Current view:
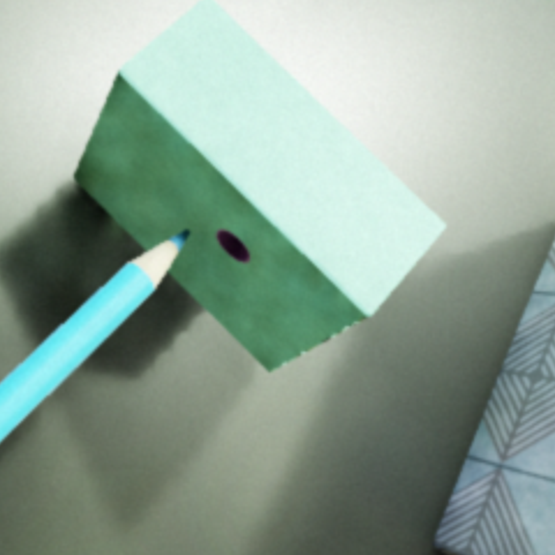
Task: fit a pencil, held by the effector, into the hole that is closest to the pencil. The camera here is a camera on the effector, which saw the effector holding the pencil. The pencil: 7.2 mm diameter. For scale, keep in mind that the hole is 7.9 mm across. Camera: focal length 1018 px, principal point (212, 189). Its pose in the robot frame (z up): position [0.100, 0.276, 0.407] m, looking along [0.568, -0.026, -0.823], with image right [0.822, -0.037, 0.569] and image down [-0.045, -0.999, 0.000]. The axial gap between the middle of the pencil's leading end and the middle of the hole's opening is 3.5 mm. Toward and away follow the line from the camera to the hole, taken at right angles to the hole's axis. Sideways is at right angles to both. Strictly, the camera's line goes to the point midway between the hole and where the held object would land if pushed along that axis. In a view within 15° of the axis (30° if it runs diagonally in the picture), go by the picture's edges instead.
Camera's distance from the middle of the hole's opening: 20.0 cm
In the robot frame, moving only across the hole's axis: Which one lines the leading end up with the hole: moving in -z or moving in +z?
+z
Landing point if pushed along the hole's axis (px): (200, 219)
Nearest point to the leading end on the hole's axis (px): (221, 257)
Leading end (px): (189, 230)
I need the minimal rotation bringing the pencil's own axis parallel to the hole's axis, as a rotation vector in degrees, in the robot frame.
[1, -2, 2]
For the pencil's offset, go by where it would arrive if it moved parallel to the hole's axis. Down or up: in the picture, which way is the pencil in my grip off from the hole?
up
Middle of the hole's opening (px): (233, 246)
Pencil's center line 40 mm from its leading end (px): (43, 370)
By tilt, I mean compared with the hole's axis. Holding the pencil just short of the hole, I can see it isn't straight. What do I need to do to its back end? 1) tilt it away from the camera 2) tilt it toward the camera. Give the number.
1
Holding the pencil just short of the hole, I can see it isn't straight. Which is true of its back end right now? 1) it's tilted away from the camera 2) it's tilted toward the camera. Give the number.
2
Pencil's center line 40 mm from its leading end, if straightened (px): (43, 373)
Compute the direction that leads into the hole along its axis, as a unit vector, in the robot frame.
[0.81, 0.59, 0.00]
